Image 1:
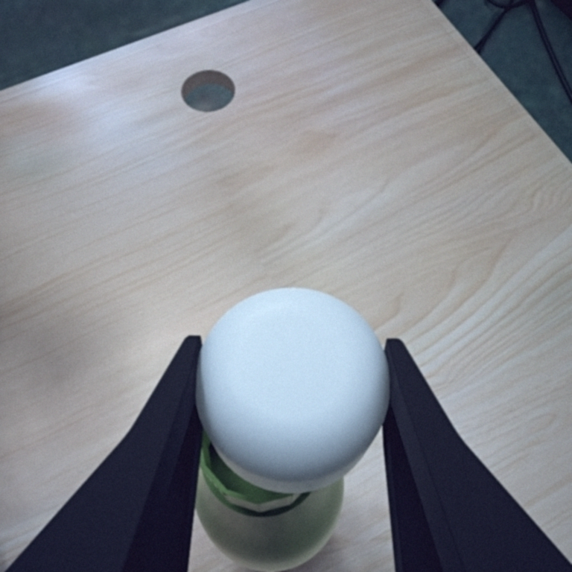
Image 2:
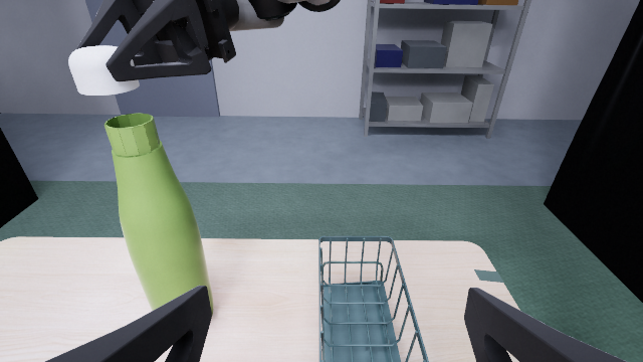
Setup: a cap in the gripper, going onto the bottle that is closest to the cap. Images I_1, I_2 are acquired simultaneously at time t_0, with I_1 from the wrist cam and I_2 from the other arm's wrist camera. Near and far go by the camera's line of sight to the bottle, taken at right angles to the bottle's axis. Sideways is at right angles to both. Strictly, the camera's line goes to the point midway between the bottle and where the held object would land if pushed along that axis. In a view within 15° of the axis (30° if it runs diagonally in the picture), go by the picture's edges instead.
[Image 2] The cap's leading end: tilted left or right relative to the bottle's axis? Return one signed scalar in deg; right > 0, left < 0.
0
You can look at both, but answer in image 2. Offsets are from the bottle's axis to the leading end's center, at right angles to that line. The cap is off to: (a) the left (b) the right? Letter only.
a
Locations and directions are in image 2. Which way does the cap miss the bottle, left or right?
left
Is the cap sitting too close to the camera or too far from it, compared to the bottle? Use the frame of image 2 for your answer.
Too far
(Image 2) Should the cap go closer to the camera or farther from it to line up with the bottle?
Closer
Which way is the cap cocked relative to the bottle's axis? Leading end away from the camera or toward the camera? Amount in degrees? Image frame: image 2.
0°
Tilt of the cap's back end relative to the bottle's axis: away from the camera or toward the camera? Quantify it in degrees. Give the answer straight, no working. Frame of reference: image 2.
0°
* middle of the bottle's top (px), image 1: (260, 434)
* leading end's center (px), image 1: (291, 402)
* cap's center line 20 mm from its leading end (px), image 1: (293, 379)
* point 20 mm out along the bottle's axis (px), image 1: (258, 419)
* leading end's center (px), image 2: (110, 88)
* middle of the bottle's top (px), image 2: (129, 120)
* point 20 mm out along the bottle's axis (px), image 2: (122, 97)
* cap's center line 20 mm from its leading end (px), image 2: (101, 62)
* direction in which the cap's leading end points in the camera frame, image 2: [-0.01, 0.86, 0.51]
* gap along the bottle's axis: 27.1 mm
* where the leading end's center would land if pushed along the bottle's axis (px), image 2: (120, 119)
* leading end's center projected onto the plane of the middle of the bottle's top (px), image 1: (289, 425)
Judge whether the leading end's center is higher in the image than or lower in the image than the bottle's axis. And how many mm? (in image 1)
2.7 mm higher
